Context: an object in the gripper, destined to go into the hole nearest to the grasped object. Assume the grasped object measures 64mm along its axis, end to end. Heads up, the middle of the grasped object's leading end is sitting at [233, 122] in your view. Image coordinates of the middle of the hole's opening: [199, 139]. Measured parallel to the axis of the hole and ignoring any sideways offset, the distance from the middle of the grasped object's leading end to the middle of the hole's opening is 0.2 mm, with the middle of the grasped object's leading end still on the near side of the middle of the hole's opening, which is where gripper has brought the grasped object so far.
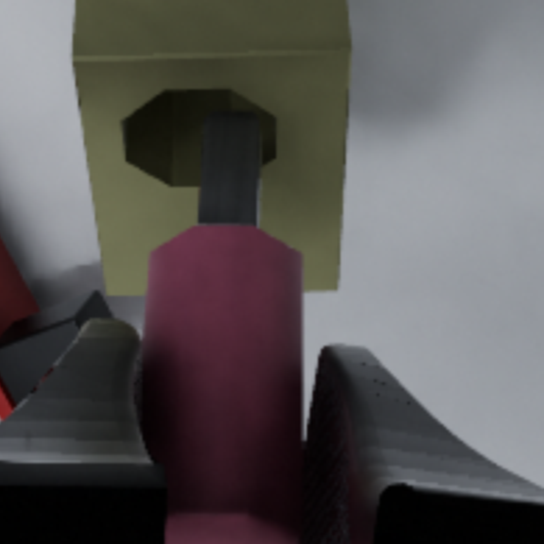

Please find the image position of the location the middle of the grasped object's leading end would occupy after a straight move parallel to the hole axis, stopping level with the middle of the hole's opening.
[233, 121]

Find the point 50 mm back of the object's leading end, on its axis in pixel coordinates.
[220, 442]

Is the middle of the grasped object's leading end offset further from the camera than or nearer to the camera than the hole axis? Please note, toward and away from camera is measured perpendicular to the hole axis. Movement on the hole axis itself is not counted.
nearer

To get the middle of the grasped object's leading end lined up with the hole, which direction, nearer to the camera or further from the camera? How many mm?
further, 4.1 mm

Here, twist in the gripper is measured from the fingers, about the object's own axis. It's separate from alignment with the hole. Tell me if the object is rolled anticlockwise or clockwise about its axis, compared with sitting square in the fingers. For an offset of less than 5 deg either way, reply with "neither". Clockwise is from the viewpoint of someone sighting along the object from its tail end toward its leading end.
anticlockwise

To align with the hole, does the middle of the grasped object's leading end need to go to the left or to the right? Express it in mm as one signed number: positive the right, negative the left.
-4.9

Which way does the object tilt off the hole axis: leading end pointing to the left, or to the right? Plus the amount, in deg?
right, 3 deg

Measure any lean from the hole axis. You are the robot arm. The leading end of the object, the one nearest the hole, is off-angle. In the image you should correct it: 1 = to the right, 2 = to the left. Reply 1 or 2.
2

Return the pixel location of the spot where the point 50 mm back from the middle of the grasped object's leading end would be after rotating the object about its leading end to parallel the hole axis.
[242, 440]

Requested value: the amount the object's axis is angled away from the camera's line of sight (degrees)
51 deg

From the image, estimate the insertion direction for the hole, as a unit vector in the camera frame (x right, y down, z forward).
[0.02, -0.73, 0.68]

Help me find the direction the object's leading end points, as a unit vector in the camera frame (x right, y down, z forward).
[0.07, -0.75, 0.66]

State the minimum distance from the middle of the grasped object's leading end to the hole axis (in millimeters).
6.4 mm
